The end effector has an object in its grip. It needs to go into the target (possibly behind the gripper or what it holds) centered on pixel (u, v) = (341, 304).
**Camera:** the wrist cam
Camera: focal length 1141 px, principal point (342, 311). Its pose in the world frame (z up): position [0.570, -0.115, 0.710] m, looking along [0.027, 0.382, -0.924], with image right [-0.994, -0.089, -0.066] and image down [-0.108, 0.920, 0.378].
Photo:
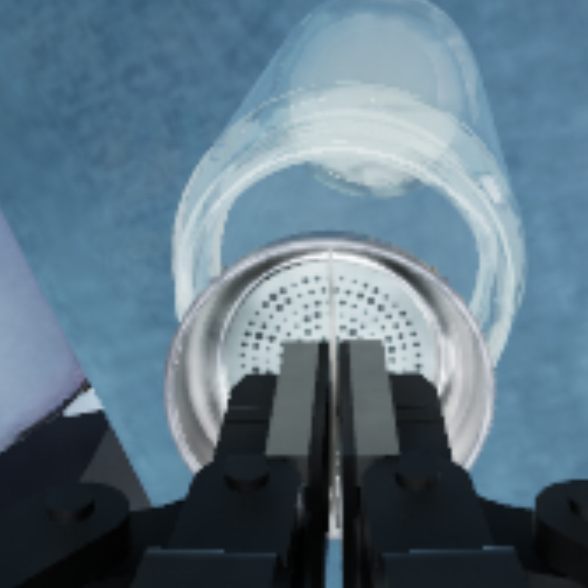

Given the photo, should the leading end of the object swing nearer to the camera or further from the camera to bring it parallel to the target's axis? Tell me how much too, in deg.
2° nearer
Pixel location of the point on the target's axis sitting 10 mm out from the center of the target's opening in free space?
(337, 327)
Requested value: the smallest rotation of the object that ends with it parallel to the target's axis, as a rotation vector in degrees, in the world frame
[-2, 3, 0]
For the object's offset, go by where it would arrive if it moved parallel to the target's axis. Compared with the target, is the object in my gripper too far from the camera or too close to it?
It's too far from the camera.
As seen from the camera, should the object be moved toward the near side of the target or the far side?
near
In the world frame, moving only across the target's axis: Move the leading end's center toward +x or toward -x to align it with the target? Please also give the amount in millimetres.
0.7 mm -x
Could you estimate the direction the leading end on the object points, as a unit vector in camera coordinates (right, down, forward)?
[0.00, -0.35, 0.94]
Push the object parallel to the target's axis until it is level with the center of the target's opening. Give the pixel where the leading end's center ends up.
(334, 336)
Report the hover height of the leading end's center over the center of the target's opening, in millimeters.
9.8
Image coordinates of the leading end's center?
(330, 359)
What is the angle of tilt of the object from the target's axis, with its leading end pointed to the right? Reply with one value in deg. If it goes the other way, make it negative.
-3
